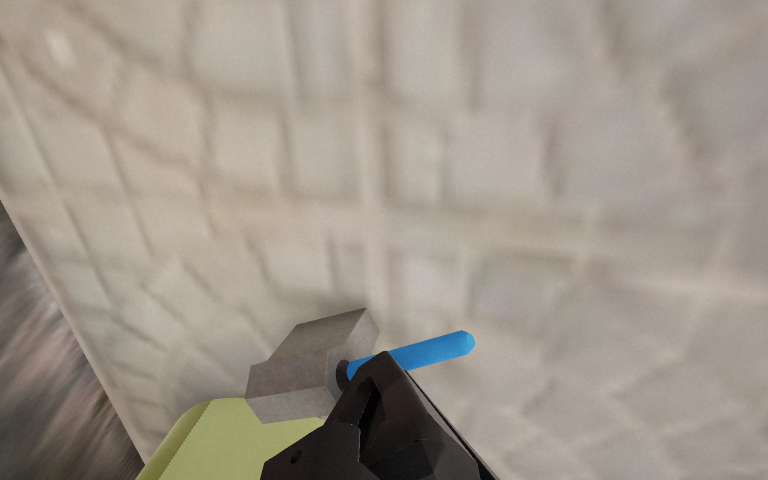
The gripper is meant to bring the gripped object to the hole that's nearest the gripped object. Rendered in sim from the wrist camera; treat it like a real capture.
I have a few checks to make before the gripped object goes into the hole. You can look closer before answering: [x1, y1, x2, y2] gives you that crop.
[310, 310, 450, 450]
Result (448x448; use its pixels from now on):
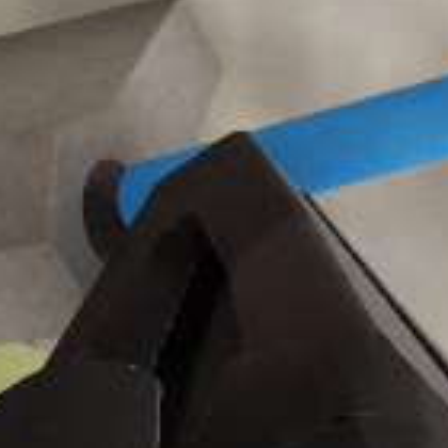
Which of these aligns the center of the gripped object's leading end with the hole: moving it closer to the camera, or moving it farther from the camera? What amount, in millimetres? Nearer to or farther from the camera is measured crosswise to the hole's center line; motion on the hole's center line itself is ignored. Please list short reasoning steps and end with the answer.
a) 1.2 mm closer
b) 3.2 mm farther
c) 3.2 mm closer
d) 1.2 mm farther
Leading end at (139, 202), hole at (114, 212)
Gap along the axis ≈ 1.9 mm
Pushed straight in, it lands at (127, 204)
Its miss has a component of 14.2 px farther from the camera
Scale that way ≈ 4.43 px/mm
Offset = 14.2 / 4.43 = 3.2 mm
Final answer: c
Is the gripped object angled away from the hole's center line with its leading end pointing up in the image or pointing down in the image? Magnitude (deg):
4° down
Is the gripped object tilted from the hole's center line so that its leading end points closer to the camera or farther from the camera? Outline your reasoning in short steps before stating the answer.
If it were straight, the gripped object would be seen about 57° from end-on
It's seen about 47° from end-on
Its tail end leans 57 - 47 = 10° closer to the camera, so its leading end points farther from the camera
Final answer: Farther
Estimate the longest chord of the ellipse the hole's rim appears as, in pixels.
111
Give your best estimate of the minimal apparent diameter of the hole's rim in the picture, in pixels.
60
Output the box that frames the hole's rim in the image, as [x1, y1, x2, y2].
[82, 158, 144, 268]
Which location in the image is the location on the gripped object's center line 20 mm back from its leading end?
(258, 169)
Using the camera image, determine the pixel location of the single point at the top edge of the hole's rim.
(106, 157)
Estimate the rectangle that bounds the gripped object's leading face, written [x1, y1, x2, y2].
[113, 164, 165, 240]
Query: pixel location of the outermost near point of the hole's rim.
(82, 218)
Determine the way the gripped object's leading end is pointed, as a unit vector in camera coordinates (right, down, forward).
[-0.75, 0.35, 0.56]
